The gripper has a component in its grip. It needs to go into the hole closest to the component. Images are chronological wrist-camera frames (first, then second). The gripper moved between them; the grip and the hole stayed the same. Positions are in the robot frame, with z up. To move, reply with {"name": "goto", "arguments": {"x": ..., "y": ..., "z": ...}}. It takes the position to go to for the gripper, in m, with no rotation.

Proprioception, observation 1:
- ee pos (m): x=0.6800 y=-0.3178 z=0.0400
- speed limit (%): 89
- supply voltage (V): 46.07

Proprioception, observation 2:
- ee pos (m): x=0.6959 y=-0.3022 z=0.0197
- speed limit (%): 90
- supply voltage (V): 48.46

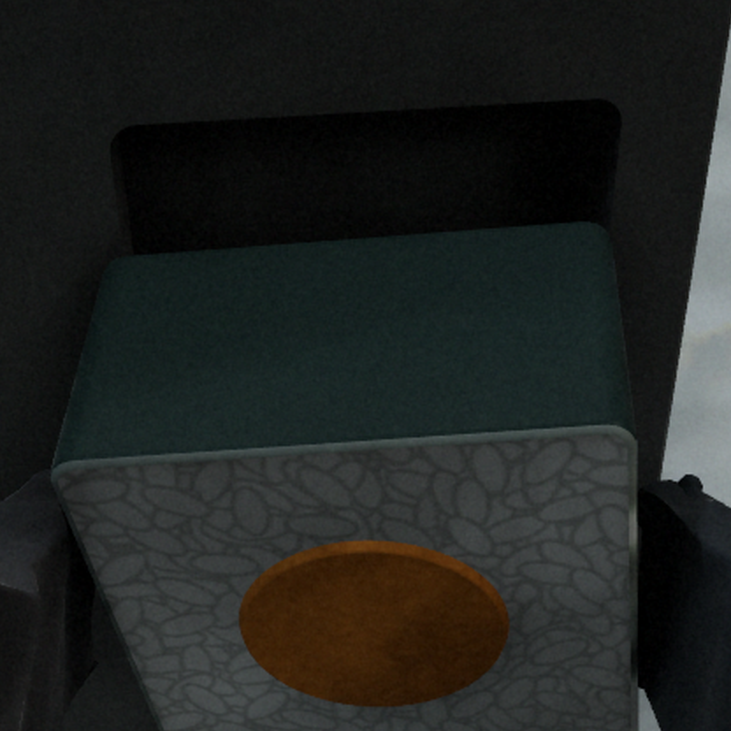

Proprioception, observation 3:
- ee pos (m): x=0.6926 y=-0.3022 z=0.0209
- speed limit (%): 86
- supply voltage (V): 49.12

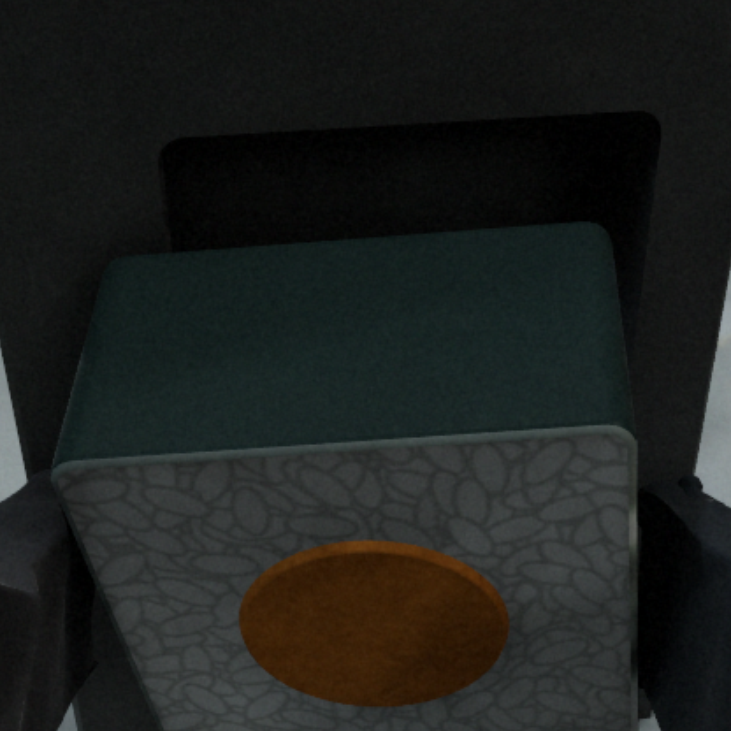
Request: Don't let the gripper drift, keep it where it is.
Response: {"name": "goto", "arguments": {"x": 0.6926, "y": -0.3022, "z": 0.0209}}
